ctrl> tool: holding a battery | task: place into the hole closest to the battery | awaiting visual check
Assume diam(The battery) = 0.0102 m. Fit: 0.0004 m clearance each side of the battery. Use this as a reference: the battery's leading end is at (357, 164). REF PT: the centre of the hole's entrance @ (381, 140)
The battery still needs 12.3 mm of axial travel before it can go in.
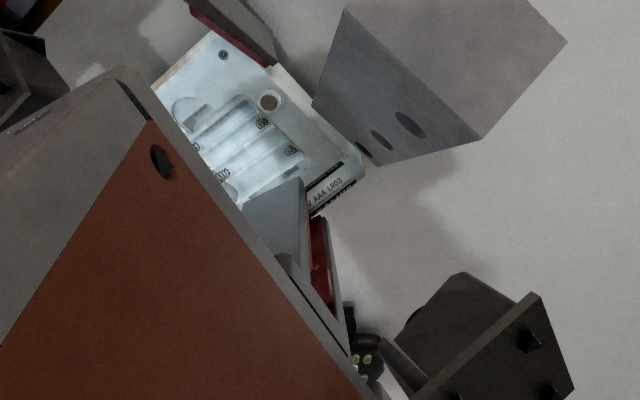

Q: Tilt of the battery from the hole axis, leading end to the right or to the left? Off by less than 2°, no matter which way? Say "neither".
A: right

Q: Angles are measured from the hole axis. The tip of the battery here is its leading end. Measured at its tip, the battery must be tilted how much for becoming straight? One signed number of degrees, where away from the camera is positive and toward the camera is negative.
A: -9°

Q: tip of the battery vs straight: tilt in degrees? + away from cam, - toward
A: +9°

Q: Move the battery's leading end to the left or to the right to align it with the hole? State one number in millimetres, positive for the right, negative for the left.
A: 1

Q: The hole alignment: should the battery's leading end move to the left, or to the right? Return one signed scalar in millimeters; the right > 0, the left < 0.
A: 1

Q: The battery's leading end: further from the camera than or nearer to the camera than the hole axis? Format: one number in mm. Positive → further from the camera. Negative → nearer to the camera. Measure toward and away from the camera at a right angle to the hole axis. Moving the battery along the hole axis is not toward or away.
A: 0
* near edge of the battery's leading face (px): (360, 161)
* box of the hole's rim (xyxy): [370, 129, 393, 150]
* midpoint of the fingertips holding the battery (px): (286, 215)
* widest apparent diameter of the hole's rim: 30 px
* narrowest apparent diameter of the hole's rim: 7 px
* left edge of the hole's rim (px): (370, 130)
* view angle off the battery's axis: 73°
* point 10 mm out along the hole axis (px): (363, 160)
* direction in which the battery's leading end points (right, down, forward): [0.78, -0.60, 0.19]
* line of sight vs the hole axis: 78°
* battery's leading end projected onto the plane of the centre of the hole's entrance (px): (380, 138)
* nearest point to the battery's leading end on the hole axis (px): (359, 165)
